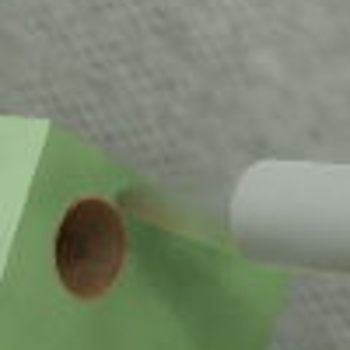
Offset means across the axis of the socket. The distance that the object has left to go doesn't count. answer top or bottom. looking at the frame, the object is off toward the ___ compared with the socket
top

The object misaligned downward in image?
No

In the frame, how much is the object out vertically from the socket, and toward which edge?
5.1 mm, toward the top edge

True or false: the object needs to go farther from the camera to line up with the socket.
False

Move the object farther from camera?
No
